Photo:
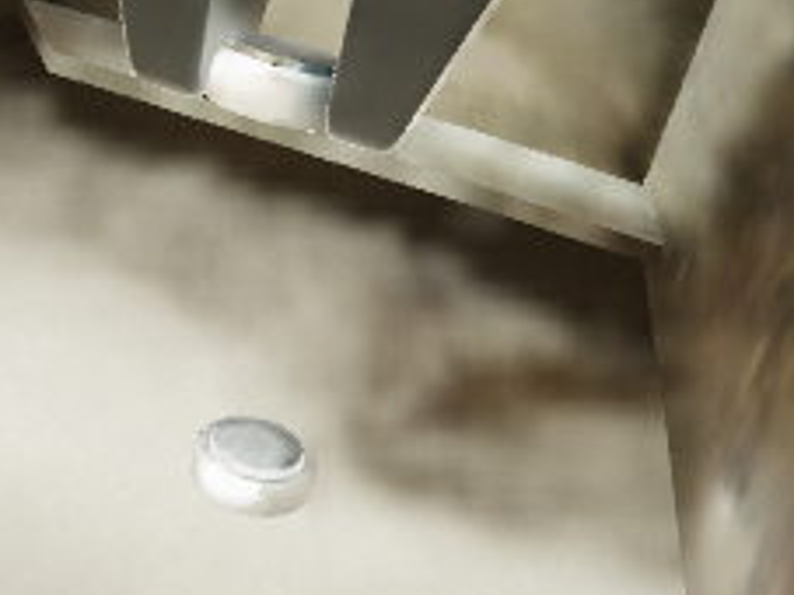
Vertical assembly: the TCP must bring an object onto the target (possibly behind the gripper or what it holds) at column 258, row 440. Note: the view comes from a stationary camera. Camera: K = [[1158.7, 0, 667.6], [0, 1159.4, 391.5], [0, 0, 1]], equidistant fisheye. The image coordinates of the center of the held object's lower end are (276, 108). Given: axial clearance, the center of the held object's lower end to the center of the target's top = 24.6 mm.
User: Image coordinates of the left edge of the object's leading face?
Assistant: (201, 90)
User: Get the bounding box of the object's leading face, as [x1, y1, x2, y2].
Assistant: [201, 85, 350, 133]
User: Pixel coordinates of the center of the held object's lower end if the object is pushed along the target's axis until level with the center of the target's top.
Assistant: (196, 469)
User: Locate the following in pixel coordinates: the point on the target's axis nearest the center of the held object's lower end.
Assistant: (344, 101)
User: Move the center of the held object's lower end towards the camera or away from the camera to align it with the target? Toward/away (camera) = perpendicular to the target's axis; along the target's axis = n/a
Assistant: Away
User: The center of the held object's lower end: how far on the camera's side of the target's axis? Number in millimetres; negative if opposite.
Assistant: 5
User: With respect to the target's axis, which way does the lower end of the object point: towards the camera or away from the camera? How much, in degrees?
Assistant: 4.8° towards
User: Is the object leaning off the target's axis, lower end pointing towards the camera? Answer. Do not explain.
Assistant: Yes
